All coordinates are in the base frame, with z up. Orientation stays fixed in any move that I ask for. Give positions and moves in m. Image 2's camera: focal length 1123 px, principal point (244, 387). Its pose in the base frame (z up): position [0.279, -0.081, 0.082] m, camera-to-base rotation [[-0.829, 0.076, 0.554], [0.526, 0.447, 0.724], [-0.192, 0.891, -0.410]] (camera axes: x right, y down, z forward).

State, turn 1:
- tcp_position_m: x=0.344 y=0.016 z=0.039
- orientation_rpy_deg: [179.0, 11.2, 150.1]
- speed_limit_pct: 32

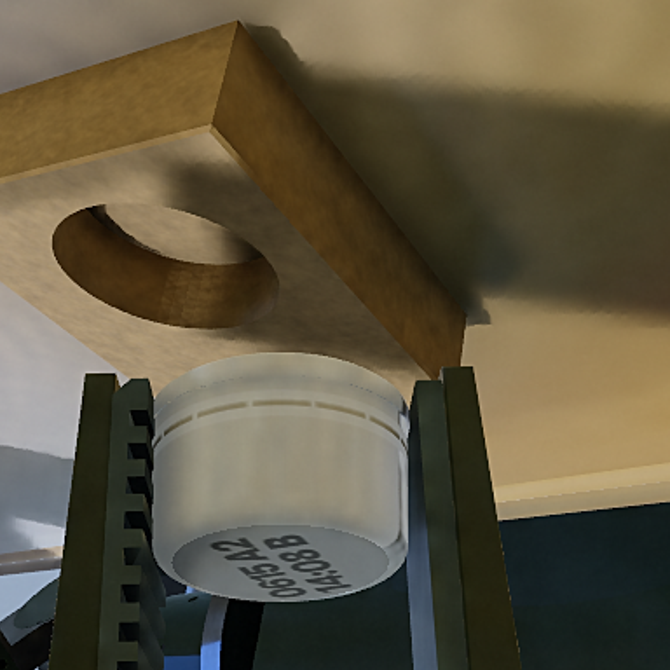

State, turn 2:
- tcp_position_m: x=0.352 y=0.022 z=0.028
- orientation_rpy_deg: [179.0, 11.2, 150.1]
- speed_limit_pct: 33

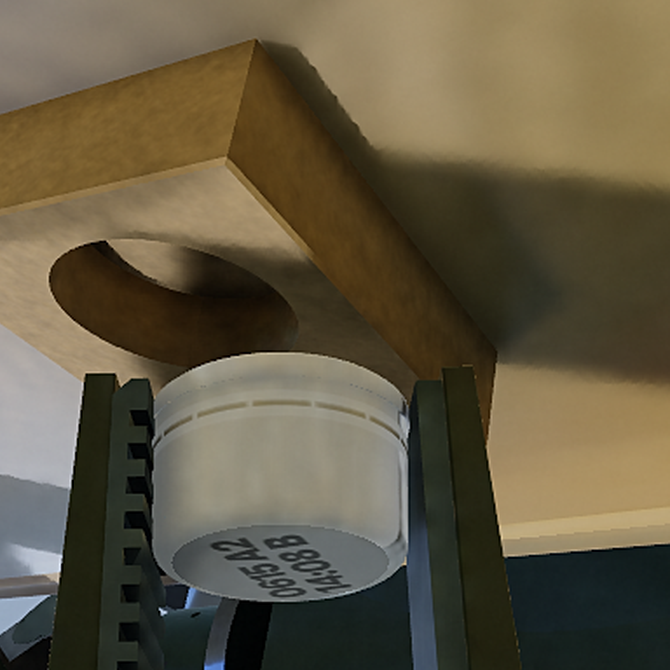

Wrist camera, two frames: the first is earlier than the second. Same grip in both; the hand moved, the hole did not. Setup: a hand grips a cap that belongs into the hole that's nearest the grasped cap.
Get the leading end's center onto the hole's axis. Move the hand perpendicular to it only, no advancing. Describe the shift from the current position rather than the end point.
x=0.014 y=-0.008 z=0.000
